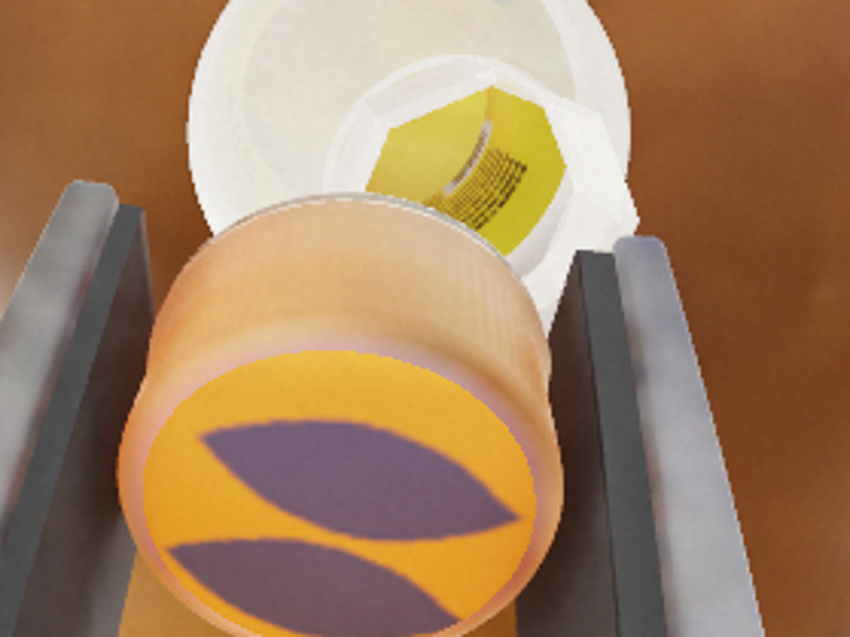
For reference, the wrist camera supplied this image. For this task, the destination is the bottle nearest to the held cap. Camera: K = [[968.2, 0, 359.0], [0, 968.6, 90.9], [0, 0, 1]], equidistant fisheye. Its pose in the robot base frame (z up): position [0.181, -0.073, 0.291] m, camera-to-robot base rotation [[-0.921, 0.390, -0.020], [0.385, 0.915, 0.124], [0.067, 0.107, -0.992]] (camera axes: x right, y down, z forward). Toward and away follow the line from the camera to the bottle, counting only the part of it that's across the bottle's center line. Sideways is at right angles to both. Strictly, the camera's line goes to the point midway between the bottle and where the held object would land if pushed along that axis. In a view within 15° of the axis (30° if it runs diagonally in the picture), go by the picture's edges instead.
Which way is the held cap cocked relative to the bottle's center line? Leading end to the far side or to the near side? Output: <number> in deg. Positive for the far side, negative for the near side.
-5
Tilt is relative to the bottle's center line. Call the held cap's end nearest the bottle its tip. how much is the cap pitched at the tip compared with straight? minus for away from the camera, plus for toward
+5°
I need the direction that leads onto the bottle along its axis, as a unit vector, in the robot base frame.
[0.00, 0.00, -1.00]
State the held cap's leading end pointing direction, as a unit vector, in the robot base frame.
[-0.15, -0.09, -0.99]
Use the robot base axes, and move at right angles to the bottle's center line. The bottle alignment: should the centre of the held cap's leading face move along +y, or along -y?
-y
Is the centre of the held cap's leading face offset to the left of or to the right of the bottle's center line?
Left
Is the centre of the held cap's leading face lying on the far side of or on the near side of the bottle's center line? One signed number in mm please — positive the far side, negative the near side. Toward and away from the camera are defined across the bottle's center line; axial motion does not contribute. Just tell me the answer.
6
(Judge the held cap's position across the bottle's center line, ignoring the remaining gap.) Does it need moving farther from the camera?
No.
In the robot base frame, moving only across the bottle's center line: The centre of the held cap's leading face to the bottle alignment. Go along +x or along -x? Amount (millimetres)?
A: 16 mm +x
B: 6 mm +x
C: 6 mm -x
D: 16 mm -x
D
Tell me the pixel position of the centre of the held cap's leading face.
(349, 374)
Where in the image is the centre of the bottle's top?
(490, 228)
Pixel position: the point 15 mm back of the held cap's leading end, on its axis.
(340, 477)
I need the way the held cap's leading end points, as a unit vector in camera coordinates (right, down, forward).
[0.04, -0.24, 0.97]
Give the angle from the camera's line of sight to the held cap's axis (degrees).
31 deg
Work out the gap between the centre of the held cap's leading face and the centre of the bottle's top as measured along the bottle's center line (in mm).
6 mm
